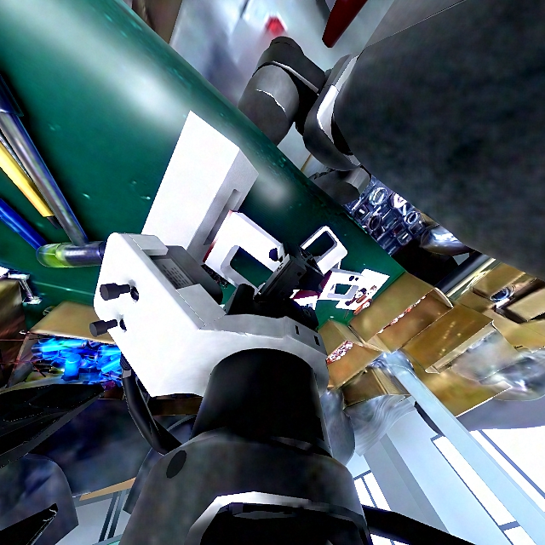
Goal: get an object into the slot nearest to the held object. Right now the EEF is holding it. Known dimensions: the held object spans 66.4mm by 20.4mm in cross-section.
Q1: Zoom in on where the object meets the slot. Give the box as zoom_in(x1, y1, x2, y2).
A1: zoom_in(120, 160, 310, 350)
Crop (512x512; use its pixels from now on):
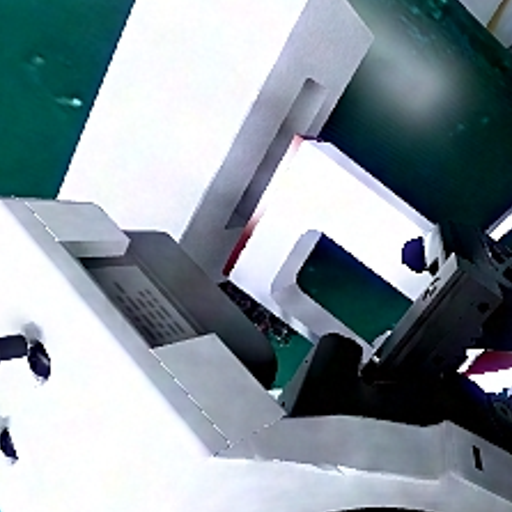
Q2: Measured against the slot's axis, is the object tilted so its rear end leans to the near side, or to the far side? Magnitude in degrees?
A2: 1° to the near side
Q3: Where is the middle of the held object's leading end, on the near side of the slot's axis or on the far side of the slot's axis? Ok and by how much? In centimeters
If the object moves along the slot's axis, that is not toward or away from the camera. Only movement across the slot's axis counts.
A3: 0.3 cm to the near side
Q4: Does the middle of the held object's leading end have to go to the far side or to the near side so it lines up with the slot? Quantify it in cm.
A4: 0.3 cm to the far side
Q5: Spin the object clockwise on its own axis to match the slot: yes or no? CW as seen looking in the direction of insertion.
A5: yes
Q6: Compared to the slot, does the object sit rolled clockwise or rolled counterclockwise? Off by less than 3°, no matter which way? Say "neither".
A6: counterclockwise
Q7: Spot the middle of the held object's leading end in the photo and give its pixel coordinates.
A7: x=269, y=206
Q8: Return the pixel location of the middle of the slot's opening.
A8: x=276, y=160
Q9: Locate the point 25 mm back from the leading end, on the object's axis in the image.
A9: x=318, y=245
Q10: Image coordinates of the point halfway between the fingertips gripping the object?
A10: x=401, y=303
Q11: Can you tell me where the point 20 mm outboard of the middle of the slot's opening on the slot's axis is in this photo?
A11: x=315, y=189
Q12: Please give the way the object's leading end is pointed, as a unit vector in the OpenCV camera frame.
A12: [-0.78, -0.62, 0.01]
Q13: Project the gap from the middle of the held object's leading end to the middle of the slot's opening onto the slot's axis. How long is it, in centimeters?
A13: 1.0 cm
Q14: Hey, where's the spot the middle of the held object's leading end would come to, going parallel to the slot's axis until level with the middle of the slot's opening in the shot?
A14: x=249, y=190
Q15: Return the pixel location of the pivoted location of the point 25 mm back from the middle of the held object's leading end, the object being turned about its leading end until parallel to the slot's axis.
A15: x=319, y=244
